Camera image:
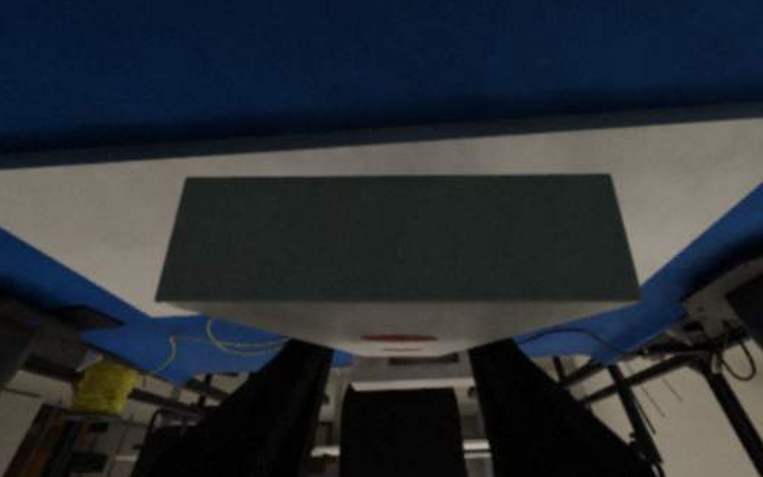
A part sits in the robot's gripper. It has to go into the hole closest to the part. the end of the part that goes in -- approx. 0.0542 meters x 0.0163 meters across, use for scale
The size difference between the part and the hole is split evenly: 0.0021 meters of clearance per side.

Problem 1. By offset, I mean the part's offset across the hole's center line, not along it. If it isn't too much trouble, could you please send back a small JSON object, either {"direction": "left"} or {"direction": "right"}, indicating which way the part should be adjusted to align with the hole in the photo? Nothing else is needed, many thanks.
{"direction": "right"}

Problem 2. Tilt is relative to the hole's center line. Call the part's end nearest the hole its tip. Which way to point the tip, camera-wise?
Toward the camera.

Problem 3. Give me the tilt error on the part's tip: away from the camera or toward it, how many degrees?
Away from the camera, 15.4°

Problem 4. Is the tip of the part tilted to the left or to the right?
The tip is tilted to the left.

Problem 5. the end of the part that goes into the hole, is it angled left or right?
left

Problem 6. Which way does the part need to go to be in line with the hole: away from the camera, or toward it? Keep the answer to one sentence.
It needs to go away from the camera.

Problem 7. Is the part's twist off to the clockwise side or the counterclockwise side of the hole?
clockwise
